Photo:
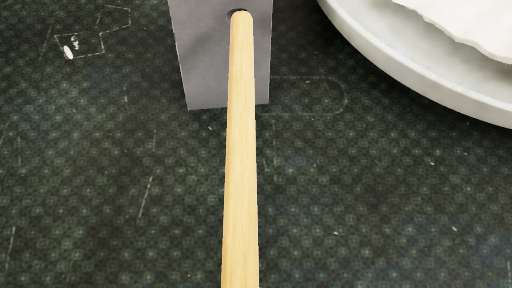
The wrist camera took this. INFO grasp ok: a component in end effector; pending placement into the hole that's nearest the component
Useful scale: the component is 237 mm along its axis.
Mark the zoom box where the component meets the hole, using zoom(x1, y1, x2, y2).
zoom(140, 0, 280, 140)
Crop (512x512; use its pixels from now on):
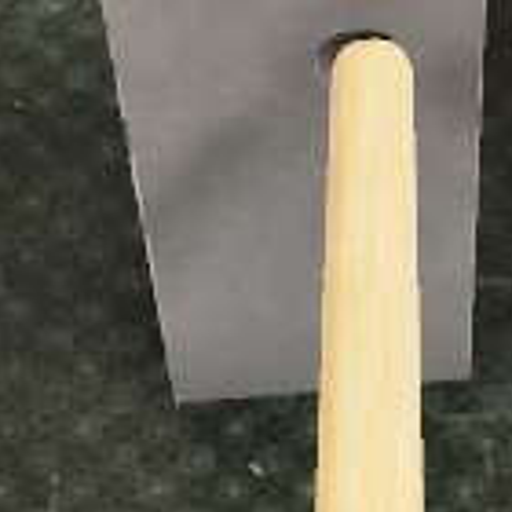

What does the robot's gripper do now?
Tilt the component's back end 5° right and 9° away from the camera, pivoting on its leading end. Move the component 0.9 mm left and 4.3 mm away from the camera. Then push it straight in.

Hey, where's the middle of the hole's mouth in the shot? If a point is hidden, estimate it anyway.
(358, 64)

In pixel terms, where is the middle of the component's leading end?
(372, 65)

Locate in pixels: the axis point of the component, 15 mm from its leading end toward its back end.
(371, 214)

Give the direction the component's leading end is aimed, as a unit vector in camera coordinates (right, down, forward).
[-0.01, -0.77, 0.64]

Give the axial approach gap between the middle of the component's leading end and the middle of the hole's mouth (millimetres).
4.6

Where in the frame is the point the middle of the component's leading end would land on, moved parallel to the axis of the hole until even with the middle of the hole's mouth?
(366, 16)
